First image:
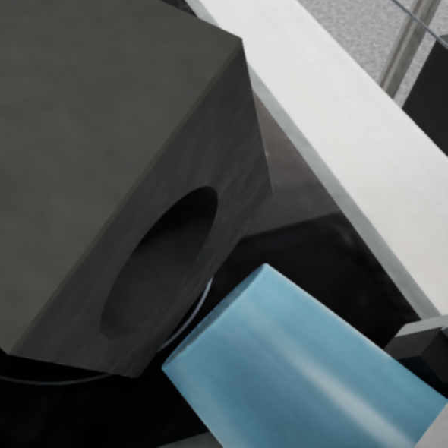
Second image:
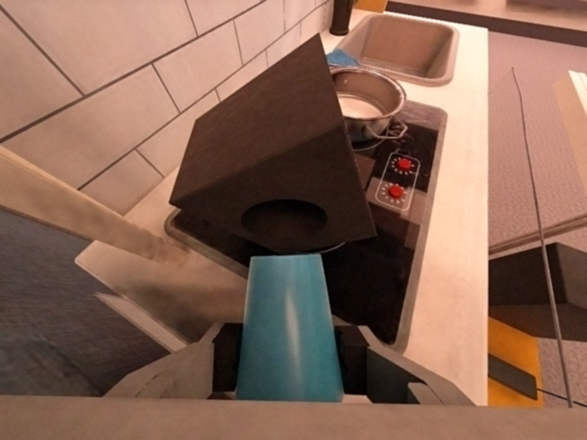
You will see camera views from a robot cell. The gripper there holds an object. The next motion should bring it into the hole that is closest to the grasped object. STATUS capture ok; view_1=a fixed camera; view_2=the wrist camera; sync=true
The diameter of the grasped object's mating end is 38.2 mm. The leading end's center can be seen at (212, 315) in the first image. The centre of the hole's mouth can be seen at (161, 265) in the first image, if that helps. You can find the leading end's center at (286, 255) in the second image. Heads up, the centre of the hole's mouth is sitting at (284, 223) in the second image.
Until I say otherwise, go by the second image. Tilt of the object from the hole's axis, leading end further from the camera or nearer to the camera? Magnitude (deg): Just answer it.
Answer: nearer, 17 deg
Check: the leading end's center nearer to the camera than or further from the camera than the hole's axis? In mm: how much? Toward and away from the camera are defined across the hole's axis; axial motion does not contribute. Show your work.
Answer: The second image: leading end at (286, 255), hole at (284, 223)
The first image: leading end at (212, 315), hole at (161, 265)
Let g be the gap along the axis, d the offset away from the second image's camera, and s the offset to the right in the second image
s ≈ 0.1 mm
In the second image it looks 14.9 mm out along the axis: 0.89 g + 0.45 d = 14.9
In the first image it looks 2.3 mm across the axis (down is positive): 0.53 d - 0.85 s = 2.3
Solving: g = 14.5 mm, d = 4.5 mm
Final answer: further, 4.5 mm
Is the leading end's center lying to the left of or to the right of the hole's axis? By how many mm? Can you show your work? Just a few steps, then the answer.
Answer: Leading end at (286, 255), hole at (284, 223)
Gap along the axis ≈ 14.3 mm
Pushed straight in, it lands at (285, 227)
Its miss has a component of 0.2 px to the right
Scale that way ≈ 2.05 px/mm
Offset = 0.2 / 2.05 = 0.1 mm
Final answer: right, 0.1 mm
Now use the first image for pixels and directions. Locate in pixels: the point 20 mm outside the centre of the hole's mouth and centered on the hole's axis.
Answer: (239, 320)
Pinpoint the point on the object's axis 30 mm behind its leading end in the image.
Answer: (322, 422)
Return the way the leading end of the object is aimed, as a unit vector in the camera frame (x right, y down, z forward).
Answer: [-0.69, -0.69, 0.23]
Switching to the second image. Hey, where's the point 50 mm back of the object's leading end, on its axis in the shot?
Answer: (289, 379)
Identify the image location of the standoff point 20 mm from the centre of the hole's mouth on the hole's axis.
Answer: (286, 265)
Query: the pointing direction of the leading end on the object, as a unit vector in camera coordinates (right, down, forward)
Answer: [-0.04, -0.98, 0.19]
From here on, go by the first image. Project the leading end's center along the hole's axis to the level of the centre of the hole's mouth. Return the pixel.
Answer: (160, 276)
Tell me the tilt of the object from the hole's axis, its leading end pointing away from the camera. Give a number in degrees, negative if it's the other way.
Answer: -14
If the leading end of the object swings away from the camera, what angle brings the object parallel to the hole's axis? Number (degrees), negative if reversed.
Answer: 14
